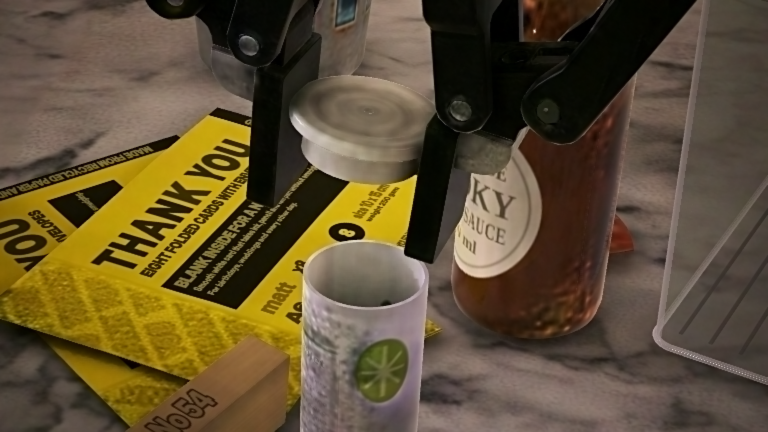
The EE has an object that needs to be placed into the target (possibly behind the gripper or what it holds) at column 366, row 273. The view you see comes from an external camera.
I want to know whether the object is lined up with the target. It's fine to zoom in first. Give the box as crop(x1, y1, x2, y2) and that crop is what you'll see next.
crop(170, 50, 490, 370)
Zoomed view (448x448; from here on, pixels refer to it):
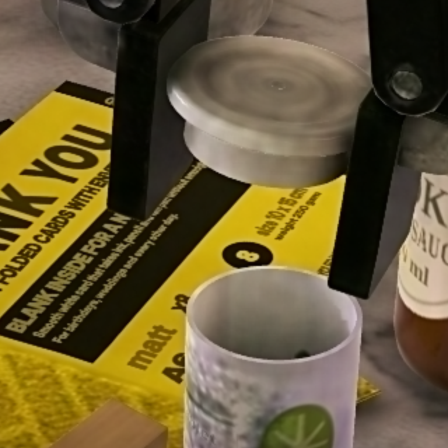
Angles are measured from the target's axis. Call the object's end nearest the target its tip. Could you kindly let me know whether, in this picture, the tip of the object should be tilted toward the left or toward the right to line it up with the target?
The tip should be tilted toward the right.
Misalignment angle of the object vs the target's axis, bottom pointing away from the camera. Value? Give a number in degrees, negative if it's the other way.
0
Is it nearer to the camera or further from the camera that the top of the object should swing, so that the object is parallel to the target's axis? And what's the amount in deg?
0 degrees
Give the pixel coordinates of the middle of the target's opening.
[274, 313]
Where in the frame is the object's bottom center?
[268, 144]
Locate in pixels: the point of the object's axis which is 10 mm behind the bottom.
[277, 89]
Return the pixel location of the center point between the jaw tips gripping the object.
[258, 229]
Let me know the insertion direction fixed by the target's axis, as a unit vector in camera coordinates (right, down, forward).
[-0.05, 0.85, 0.52]
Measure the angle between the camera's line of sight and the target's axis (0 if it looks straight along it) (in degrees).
56
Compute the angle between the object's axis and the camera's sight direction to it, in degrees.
61
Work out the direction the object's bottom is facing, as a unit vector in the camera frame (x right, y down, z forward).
[-0.16, 0.84, 0.51]
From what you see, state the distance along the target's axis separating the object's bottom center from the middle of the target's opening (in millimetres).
32.5
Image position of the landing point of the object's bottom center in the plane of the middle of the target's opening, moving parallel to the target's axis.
[260, 312]
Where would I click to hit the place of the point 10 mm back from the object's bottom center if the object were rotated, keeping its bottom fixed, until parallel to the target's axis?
[270, 89]
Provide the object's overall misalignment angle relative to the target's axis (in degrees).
6
